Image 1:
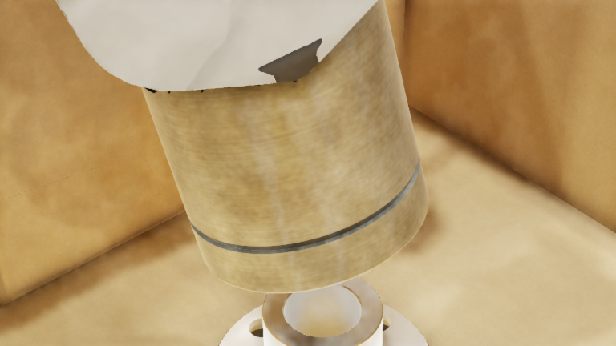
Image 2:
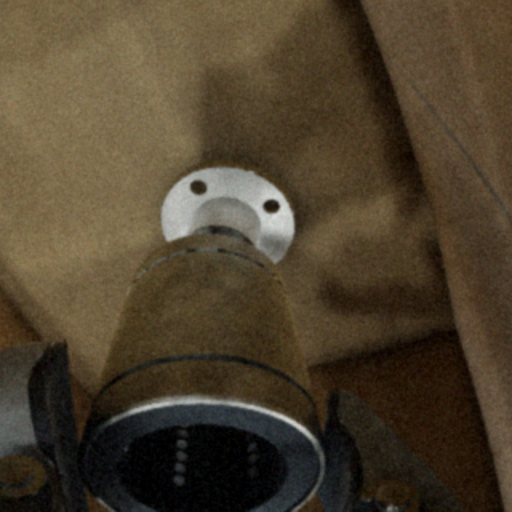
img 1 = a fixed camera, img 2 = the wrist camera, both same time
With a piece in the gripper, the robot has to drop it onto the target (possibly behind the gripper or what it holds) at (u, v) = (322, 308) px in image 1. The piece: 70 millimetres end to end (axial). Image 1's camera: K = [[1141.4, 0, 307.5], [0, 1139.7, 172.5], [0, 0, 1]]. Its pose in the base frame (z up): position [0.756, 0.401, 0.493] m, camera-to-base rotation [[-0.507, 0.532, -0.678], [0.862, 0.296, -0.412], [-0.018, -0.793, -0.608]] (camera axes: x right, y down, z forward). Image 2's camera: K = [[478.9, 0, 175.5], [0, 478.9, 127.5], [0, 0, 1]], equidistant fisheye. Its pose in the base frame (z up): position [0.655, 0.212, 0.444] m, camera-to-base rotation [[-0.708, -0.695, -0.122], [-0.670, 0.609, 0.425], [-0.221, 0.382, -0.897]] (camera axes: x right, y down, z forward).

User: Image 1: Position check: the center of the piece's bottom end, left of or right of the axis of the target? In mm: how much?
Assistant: 2 mm left
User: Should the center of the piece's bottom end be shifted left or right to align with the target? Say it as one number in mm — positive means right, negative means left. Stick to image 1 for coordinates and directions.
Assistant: 2
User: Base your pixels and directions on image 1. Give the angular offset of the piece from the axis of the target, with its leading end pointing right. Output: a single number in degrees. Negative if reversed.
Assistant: 13
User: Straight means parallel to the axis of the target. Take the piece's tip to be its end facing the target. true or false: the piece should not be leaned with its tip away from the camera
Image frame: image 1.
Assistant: false
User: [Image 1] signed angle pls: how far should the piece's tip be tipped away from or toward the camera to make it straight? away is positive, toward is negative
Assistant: +6°
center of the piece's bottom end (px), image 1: [314, 220]
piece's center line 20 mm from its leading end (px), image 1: [291, 144]
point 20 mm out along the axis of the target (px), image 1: [321, 244]
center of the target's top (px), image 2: [219, 257]
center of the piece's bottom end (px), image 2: [206, 304]
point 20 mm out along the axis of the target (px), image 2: [210, 293]
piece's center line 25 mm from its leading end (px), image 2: [205, 351]
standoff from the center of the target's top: 27 mm
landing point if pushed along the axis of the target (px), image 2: [219, 254]
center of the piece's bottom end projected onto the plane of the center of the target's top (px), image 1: [315, 309]
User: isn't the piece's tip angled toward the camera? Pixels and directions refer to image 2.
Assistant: no
